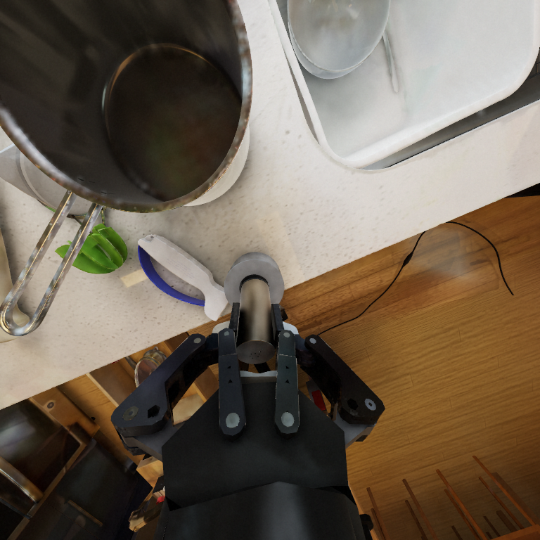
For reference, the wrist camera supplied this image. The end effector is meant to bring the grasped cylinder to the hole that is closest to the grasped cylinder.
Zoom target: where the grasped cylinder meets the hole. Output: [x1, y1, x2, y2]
[200, 230, 340, 370]
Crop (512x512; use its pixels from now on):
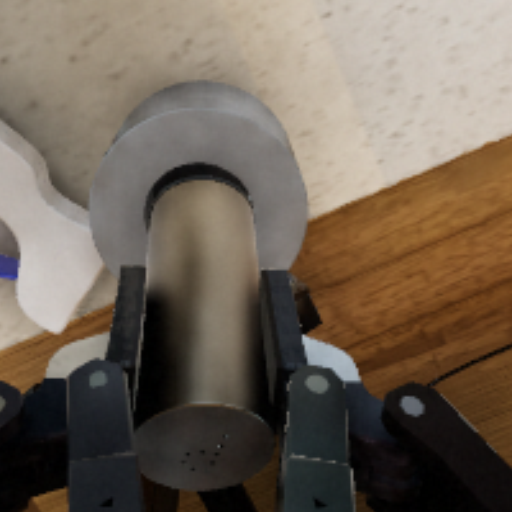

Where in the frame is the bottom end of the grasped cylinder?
(202, 217)

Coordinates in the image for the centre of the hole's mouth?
(199, 215)

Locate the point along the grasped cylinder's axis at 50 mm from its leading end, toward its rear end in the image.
(203, 342)

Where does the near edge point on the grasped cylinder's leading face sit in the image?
(206, 174)

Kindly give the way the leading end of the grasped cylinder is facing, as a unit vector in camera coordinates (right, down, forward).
[-0.07, -0.55, 0.83]

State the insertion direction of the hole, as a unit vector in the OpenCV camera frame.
[-0.05, -0.28, 0.96]

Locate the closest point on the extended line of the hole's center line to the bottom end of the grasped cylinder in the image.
(198, 228)

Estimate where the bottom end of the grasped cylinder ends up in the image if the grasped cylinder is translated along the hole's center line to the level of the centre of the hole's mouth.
(203, 204)

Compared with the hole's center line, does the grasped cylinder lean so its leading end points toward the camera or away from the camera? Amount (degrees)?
toward, 17°

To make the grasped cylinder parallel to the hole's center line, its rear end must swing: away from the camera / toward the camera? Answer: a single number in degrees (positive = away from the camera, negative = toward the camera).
-17

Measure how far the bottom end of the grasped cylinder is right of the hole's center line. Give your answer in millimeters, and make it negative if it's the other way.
1.0

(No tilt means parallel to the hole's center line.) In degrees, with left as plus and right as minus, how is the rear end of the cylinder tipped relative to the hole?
-3°

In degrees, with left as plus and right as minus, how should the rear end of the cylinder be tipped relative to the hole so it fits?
+3°

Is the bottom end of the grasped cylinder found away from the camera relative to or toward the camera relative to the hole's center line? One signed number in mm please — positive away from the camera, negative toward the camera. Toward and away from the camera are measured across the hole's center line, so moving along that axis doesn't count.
-4.0

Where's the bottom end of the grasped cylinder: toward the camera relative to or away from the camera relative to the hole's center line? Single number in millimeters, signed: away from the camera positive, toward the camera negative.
-4.0
